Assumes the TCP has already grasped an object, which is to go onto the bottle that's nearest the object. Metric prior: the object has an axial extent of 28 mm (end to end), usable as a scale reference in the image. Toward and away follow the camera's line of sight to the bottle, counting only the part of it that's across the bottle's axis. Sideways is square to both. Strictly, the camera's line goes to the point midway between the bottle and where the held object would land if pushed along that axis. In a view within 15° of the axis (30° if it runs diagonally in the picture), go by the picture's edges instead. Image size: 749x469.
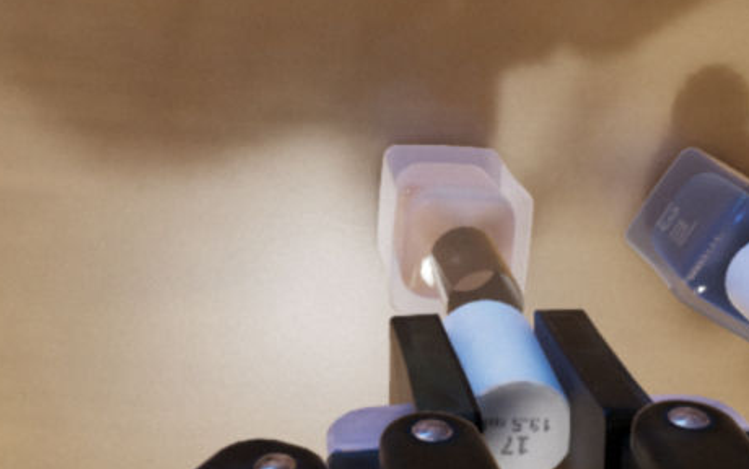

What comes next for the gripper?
Shift the object 0.003 m to the right and 0.003 m toward the viewer. Then push it straight on.
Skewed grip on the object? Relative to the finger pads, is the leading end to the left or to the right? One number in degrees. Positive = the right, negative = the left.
+1
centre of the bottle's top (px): [485, 306]
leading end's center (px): [483, 349]
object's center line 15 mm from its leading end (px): [500, 391]
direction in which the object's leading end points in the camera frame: [-0.01, -0.32, 0.95]
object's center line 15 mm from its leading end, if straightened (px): [499, 389]
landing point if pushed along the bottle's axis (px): [474, 328]
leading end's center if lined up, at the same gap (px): [494, 326]
